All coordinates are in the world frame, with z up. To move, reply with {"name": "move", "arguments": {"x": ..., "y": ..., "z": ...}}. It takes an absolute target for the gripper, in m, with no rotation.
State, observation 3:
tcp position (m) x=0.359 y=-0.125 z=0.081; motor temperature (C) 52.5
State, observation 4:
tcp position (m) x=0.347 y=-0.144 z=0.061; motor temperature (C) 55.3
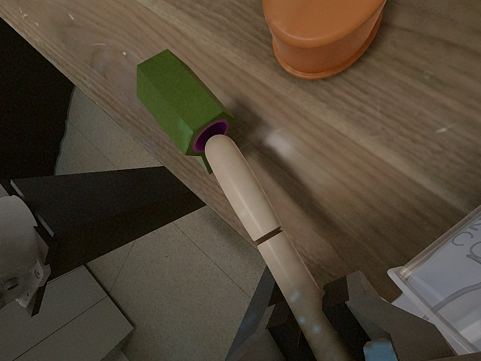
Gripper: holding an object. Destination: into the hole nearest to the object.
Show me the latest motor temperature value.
55.3 C
